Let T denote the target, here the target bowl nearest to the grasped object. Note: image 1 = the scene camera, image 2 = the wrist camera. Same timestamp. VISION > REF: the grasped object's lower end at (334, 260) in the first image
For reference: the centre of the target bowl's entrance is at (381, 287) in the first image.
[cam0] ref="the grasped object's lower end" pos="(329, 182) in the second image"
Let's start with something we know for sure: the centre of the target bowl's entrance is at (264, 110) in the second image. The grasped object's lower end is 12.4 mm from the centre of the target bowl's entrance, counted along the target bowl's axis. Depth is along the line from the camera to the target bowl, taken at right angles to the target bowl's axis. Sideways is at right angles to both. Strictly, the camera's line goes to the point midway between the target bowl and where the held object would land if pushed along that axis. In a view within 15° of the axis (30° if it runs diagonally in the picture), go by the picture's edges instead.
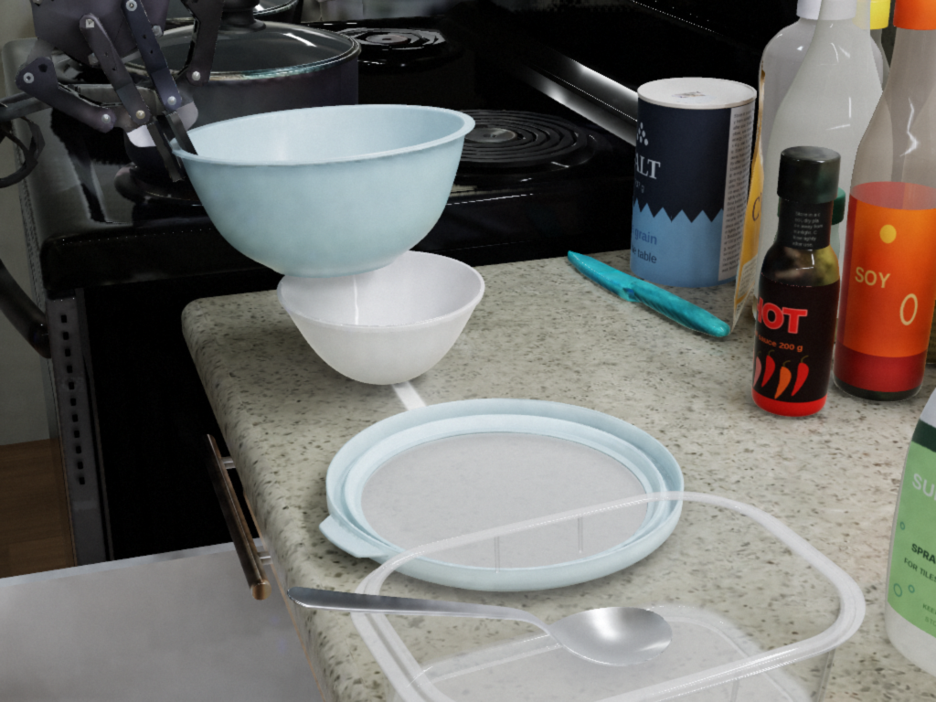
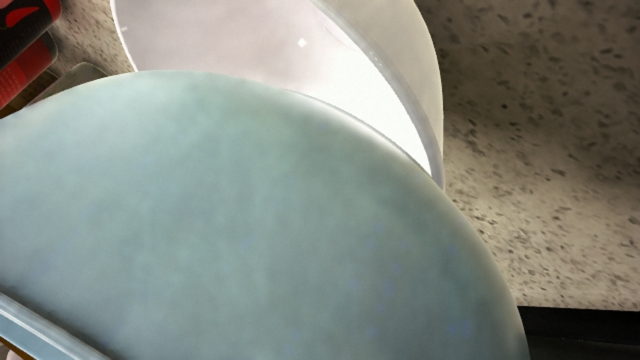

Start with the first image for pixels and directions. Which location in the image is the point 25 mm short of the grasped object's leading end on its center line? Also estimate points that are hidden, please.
(331, 221)

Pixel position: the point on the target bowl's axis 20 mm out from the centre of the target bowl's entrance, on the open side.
(380, 257)

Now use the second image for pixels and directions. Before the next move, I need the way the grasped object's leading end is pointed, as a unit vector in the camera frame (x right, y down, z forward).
[0.48, -0.77, 0.42]

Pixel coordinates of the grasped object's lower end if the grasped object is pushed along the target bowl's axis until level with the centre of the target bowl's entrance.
(352, 152)

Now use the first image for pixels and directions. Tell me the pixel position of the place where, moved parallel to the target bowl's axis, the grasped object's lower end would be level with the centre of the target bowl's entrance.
(335, 278)

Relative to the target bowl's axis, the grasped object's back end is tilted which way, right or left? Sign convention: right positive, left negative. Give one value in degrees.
-3.0

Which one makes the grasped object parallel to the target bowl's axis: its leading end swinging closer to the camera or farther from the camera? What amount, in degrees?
4.7° farther

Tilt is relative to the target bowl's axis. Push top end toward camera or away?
toward

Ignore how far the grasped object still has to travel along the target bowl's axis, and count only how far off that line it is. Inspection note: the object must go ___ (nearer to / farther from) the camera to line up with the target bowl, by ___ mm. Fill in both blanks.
Nearer to, 18.3 mm

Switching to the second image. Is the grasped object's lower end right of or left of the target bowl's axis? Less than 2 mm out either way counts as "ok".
Right

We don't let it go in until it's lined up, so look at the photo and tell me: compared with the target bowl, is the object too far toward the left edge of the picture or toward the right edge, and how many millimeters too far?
Toward the right edge, 29.6 mm

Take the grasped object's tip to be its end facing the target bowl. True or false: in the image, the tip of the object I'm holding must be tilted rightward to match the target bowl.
True
